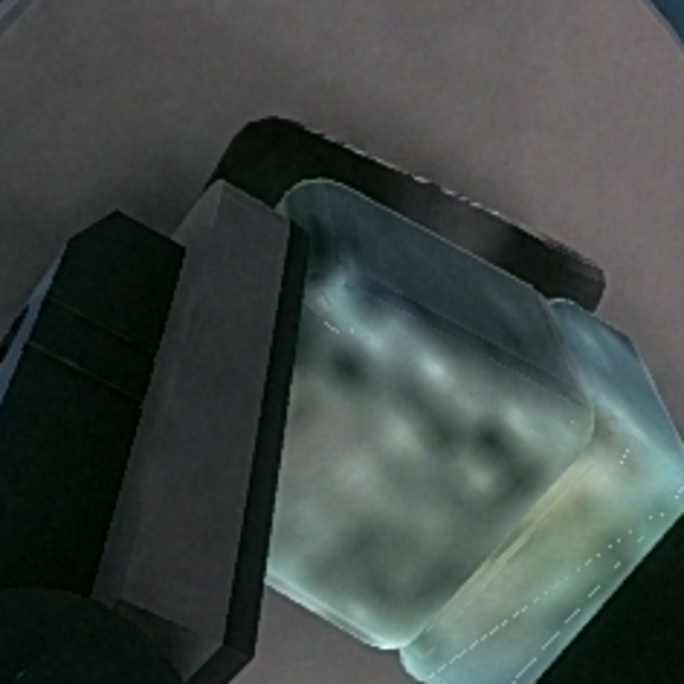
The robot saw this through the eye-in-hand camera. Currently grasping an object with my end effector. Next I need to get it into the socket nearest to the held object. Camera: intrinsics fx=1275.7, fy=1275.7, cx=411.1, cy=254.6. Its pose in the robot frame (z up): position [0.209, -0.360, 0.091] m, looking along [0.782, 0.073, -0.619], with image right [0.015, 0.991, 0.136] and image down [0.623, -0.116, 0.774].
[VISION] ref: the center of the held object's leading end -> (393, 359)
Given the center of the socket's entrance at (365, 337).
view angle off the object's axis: 30°
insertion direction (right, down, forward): [-0.34, -0.18, 0.92]
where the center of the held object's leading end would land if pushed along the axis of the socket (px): (368, 339)

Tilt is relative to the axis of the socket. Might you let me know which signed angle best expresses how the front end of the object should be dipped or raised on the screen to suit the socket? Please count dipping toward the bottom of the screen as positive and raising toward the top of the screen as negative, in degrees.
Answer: +13°

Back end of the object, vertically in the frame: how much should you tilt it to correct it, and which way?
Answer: 13°, up

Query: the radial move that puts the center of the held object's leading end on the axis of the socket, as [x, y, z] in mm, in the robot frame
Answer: [-0.1, -0.2, 0.0]

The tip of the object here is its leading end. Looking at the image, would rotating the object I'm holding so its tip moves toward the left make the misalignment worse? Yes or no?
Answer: No

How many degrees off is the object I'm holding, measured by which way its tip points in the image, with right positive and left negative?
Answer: 12°

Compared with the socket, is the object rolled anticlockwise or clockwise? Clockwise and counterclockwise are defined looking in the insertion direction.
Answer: clockwise

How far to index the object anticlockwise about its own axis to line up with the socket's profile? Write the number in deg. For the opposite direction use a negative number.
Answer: +3

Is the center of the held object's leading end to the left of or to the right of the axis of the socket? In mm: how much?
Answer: 0 mm

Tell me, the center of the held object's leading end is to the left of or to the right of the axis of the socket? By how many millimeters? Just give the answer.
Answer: 0 mm

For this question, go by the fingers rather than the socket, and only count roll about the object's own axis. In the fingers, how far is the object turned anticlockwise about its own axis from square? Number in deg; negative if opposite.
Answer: -1
